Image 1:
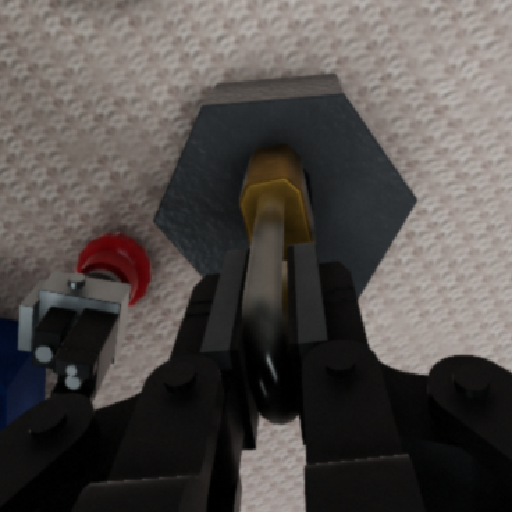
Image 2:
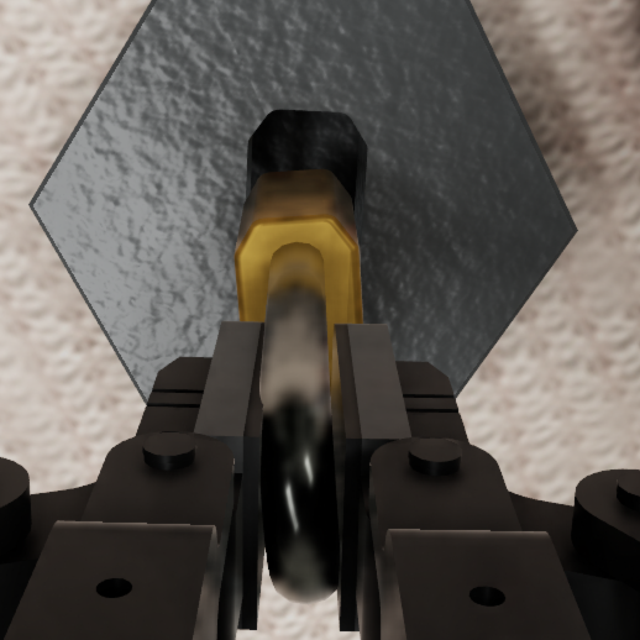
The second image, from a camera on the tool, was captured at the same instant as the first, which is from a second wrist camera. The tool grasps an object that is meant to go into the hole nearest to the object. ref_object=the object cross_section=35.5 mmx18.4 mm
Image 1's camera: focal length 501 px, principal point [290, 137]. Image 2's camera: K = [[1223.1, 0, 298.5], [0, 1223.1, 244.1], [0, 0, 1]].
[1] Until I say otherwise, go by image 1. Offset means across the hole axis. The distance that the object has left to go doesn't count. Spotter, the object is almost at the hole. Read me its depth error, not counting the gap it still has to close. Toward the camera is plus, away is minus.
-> +8.4 mm
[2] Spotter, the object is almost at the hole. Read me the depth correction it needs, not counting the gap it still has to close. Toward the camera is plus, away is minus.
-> -8.4 mm
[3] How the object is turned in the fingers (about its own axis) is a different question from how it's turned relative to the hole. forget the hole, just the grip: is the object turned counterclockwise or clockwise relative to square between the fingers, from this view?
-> counterclockwise
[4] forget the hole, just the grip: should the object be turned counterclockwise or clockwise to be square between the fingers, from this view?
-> clockwise
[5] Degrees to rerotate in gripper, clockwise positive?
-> +5.0°
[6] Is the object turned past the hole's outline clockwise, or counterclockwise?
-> counterclockwise
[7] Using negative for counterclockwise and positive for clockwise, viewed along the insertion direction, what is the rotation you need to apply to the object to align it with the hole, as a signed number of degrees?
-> +6.6°
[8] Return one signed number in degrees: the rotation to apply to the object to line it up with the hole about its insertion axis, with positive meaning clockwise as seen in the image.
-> 6.6
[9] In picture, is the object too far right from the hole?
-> No
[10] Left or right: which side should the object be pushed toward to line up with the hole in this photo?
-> right
